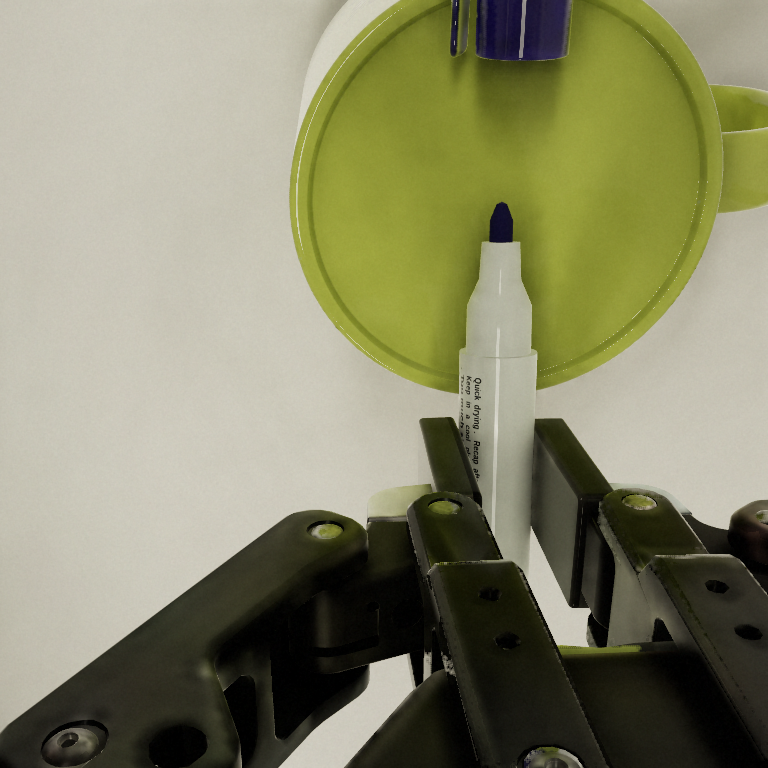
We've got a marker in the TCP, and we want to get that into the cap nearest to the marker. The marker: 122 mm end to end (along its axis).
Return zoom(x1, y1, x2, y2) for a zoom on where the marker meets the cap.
zoom(348, 30, 768, 450)
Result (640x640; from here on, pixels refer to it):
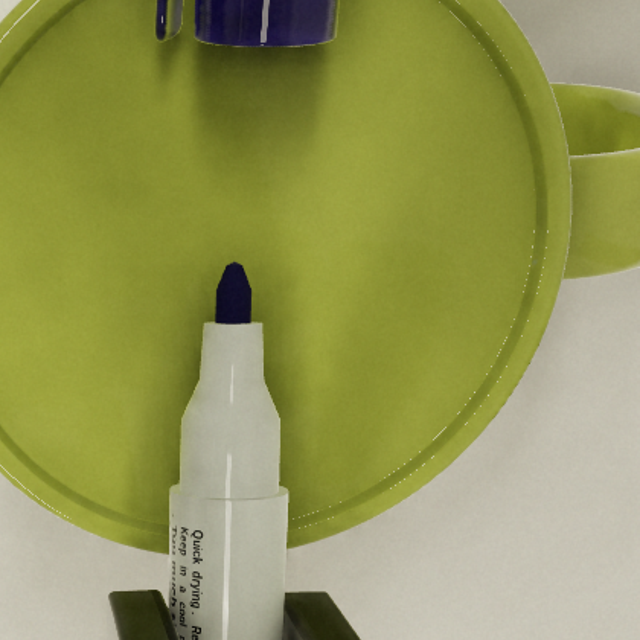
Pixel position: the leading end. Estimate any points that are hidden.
[234, 261]
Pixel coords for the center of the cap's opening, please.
[264, 38]
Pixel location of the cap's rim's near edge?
[264, 46]
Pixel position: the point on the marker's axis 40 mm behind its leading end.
[226, 576]
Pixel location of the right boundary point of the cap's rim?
[325, 38]
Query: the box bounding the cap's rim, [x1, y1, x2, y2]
[204, 31, 324, 46]
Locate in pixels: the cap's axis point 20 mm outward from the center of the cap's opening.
[254, 219]
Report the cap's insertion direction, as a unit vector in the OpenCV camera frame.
[-0.02, -0.88, -0.47]
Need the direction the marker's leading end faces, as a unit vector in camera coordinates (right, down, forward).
[-0.01, -0.98, -0.22]
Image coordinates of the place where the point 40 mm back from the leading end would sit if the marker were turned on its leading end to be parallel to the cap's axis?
[219, 547]
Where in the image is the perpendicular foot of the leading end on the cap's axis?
[251, 270]
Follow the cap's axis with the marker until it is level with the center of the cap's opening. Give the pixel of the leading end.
[246, 34]
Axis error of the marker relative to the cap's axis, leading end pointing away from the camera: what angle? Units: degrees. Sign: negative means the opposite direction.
15
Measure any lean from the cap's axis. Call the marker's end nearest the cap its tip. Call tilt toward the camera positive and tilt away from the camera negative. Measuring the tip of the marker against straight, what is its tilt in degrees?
-15°
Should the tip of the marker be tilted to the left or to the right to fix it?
The tip should be tilted to the right.
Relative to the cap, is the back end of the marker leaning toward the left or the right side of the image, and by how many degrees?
Toward the right side, 2 degrees
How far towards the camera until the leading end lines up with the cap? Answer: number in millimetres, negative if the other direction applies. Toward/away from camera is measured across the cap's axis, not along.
3.9
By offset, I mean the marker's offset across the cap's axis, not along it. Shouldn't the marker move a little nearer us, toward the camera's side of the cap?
Yes
